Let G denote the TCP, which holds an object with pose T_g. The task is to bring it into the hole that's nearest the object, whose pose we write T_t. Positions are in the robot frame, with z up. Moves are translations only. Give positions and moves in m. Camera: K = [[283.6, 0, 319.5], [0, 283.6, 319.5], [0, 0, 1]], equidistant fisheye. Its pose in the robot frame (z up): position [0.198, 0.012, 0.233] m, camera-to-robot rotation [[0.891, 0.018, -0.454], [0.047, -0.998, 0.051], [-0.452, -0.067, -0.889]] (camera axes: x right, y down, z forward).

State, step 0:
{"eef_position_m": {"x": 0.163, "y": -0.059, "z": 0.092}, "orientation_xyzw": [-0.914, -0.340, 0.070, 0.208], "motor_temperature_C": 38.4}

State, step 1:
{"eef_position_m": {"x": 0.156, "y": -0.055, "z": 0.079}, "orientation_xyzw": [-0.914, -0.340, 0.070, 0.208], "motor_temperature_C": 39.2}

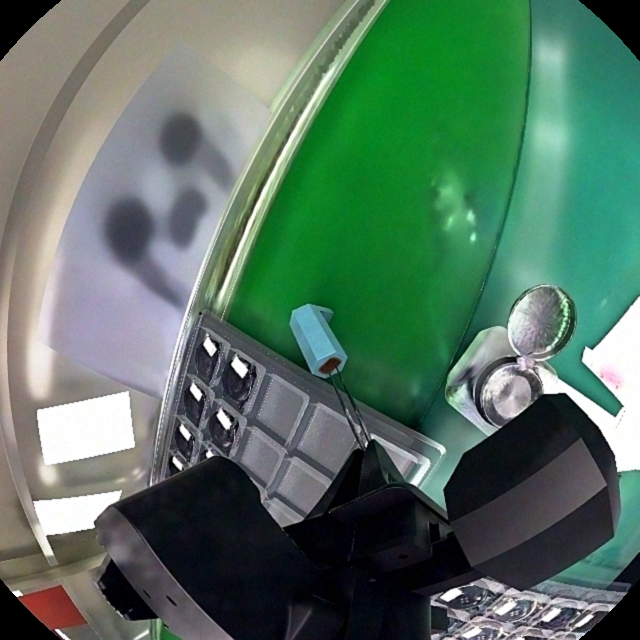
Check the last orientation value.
[-0.914, -0.340, 0.070, 0.208]
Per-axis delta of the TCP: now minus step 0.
{"x": -0.007, "y": 0.004, "z": -0.013}
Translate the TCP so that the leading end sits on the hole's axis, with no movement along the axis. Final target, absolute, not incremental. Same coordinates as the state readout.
{"x": 0.155, "y": -0.058, "z": 0.076}
